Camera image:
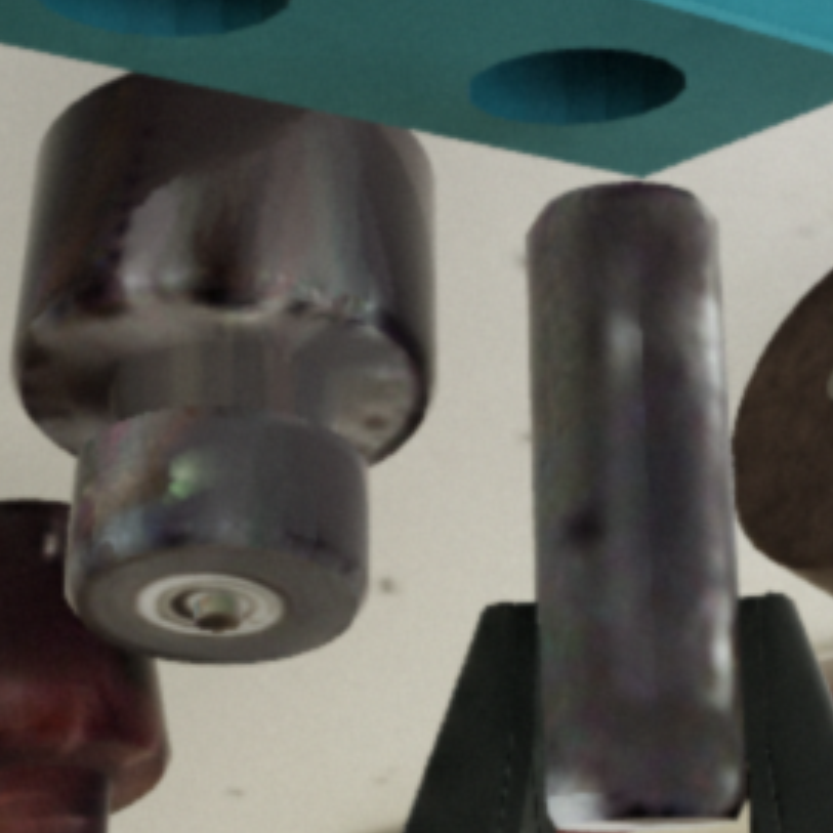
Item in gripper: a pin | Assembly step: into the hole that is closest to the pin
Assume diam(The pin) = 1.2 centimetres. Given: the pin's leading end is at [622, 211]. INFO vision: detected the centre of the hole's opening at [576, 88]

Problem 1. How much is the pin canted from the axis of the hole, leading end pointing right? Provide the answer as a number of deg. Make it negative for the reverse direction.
0.8
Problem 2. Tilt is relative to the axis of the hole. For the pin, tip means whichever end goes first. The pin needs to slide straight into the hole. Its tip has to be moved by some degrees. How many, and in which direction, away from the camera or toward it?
4.9 degrees, toward the camera.
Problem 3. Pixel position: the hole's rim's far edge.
[579, 124]
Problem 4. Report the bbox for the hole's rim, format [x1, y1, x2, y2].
[467, 48, 685, 124]
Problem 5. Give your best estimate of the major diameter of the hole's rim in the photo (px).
219 px
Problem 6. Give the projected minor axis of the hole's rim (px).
75 px
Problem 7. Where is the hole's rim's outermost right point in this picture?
[687, 82]
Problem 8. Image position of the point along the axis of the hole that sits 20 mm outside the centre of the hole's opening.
[592, 396]
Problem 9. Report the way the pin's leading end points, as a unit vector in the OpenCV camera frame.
[-0.04, -0.95, 0.31]
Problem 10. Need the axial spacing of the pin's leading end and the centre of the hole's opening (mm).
8 mm
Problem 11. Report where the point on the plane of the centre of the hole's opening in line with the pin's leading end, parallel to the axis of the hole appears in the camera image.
[615, 89]
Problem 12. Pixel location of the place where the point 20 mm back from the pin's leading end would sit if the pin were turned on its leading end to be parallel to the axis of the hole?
[640, 528]
